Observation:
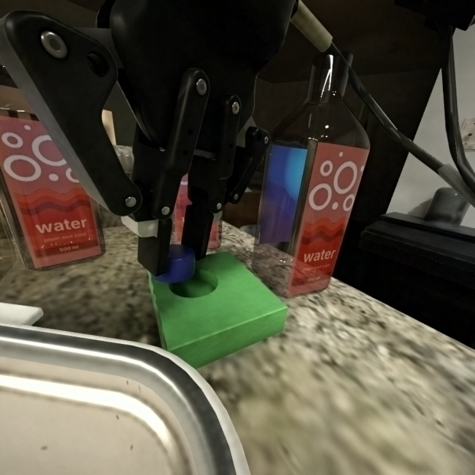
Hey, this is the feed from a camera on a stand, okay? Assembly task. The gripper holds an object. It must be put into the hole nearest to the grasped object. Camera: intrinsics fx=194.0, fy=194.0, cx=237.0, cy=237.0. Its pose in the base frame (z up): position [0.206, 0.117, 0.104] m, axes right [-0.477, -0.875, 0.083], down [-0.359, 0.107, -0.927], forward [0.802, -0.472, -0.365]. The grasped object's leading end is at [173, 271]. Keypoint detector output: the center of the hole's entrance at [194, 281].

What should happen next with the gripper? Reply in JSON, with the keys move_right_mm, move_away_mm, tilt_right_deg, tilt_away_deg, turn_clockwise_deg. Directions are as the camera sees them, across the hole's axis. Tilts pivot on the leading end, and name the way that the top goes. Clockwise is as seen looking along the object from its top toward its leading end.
{"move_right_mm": 14.5, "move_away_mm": -10.3, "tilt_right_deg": -3, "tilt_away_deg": -3, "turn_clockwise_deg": 0}
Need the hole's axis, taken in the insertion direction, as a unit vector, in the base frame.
[0.00, 0.00, -1.00]
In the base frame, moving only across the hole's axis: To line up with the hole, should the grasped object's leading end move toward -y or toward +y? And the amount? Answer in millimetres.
-y, 11.7 mm
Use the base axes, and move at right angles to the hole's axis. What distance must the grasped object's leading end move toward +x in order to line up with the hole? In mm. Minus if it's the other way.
-13.4
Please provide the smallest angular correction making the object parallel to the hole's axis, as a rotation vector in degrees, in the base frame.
[-3, -2, 0]
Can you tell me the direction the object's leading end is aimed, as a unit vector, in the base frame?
[-0.04, 0.06, -1.00]
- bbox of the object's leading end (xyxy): [150, 262, 194, 282]
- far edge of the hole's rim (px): [192, 269]
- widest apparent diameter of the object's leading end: 44 px
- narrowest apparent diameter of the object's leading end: 20 px
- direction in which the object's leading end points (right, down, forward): [-0.11, 0.95, 0.30]
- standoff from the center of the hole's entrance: 3.4 mm
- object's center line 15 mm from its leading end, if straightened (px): [172, 253]
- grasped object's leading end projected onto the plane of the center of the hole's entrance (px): [173, 275]
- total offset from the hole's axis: 17.8 mm
